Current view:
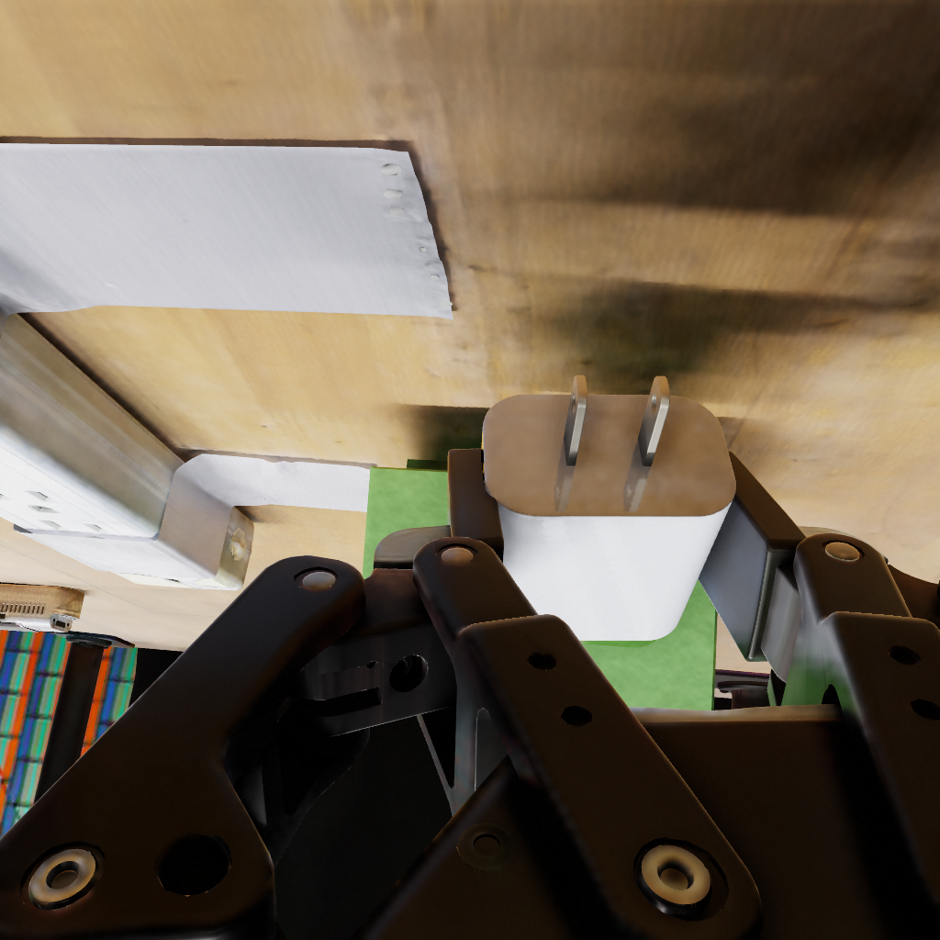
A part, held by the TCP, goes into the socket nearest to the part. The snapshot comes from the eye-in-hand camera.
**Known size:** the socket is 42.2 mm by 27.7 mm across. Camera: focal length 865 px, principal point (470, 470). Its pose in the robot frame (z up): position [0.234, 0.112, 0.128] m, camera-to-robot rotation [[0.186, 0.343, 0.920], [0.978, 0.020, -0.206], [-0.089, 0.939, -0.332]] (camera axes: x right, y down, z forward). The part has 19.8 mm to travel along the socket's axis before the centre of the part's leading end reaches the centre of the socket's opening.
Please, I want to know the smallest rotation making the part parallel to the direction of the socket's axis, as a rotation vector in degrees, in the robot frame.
[4, 33, 6]

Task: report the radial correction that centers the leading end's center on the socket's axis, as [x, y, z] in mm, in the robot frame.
[0.1, 0.3, 0.4]

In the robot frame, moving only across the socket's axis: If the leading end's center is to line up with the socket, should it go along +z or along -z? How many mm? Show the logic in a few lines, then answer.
Move right ≈ 0.3 mm, along [0.06, 1.00, -0.06]
Move down in the image ≈ 0.5 mm, along [0.25, 0.04, 0.97]
z: 0.3 × -0.06 + 0.5 × 0.97 = 0.5 mm
Answer: 0.5 mm +z

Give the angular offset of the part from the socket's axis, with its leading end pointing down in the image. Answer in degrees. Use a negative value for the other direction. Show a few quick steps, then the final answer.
Leading end at (576, 581)
50 mm back along its center line: (614, 417)
If it were straight, that would be at (574, 590)
The difference has a component of 175.8 px up in the image
At about 6.46 px/mm, that's 175.8 / 6.46 = 27.2 mm
Its rear end leans asin(27.2 / 50) = 33° that way, so its leading end points down in the image
Answer: 33

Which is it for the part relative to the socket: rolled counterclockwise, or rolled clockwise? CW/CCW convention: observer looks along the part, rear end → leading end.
Counterclockwise

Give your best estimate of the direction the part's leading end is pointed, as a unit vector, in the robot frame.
[0.93, -0.18, 0.33]

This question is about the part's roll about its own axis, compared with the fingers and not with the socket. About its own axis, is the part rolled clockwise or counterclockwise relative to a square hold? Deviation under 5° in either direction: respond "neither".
neither

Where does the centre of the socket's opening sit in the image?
(577, 581)

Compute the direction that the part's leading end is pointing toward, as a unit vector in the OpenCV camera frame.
[-0.03, 0.63, 0.78]

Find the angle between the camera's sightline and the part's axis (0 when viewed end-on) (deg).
33

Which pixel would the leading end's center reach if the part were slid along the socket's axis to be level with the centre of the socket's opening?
(576, 579)

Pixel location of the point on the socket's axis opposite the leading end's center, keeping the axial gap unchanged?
(577, 584)
